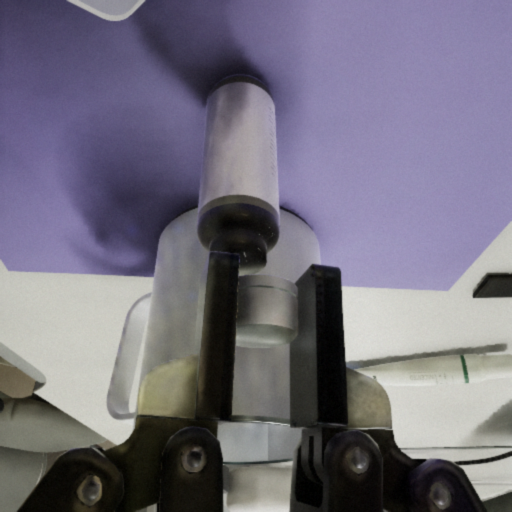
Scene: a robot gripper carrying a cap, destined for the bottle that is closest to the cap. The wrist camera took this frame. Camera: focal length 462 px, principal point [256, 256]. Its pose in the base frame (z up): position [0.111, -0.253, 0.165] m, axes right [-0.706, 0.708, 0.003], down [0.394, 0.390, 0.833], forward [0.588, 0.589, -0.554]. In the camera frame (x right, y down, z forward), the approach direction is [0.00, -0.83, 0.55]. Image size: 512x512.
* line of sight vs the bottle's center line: 57°

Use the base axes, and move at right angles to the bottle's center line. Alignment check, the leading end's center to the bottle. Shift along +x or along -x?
+x
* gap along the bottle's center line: 7.1 mm
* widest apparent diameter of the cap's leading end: 79 px
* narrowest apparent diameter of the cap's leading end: 31 px
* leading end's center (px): [258, 290]

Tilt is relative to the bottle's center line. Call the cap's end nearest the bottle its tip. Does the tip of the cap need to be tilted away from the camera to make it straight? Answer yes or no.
yes
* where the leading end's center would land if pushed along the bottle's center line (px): [258, 268]

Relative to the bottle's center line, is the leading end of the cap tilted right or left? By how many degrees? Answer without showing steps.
0°
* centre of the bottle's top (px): [237, 261]
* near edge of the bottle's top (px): [237, 245]

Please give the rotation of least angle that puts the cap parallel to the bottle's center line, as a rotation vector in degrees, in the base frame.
[4, -5, 0]

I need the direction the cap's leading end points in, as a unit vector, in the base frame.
[-0.08, -0.07, -0.99]

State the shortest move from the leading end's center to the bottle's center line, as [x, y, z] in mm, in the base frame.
[1.7, -6.5, 0.0]
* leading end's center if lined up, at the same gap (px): [237, 284]

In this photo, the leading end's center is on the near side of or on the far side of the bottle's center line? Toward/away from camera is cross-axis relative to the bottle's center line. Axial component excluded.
far side

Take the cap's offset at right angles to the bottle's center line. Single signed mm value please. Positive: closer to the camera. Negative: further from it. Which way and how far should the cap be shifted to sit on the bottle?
3.3
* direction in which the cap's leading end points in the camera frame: [0.01, -0.89, 0.46]
